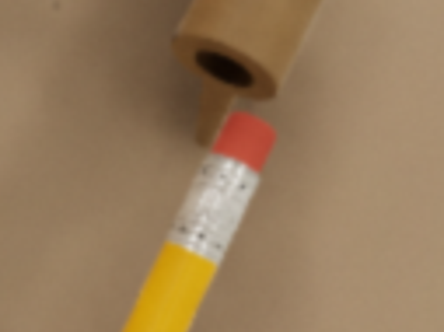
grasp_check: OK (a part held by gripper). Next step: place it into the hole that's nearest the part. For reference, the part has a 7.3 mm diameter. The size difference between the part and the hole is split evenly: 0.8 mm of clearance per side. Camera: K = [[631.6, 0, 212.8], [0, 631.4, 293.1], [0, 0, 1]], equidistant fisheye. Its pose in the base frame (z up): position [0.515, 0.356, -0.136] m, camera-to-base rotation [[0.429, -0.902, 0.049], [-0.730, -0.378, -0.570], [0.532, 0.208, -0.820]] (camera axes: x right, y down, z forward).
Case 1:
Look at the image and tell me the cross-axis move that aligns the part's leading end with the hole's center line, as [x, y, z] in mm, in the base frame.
[0.0, 4.1, -6.4]
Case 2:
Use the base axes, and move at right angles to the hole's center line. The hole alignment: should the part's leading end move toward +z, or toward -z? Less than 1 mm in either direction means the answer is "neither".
-z
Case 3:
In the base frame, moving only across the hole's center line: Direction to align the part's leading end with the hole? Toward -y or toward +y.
+y
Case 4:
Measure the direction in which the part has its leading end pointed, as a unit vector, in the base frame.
[1.00, 0.00, -0.01]
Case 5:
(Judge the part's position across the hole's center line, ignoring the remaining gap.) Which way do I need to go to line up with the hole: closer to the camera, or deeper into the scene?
Deeper into the scene.
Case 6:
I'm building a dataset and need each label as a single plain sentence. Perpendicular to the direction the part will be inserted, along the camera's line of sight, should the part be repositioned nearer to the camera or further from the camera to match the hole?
It should be repositioned further from the camera.
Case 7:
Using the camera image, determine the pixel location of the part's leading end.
x=253, y=123
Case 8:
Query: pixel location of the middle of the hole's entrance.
x=224, y=69
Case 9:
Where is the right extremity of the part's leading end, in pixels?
x=277, y=135
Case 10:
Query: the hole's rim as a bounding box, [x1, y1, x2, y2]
[194, 50, 254, 87]
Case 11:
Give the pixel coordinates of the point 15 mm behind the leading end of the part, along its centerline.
x=203, y=229
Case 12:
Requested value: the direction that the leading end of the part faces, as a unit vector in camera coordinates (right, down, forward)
[0.42, -0.90, 0.06]
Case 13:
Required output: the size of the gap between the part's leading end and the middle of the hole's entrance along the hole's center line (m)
0.006 m
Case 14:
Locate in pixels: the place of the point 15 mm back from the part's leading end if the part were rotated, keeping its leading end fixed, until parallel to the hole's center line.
x=202, y=229
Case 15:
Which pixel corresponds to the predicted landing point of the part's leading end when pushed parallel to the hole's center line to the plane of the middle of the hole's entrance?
x=274, y=82
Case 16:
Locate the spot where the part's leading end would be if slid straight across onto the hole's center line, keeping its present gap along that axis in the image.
x=203, y=108
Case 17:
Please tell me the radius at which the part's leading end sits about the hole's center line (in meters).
0.008 m
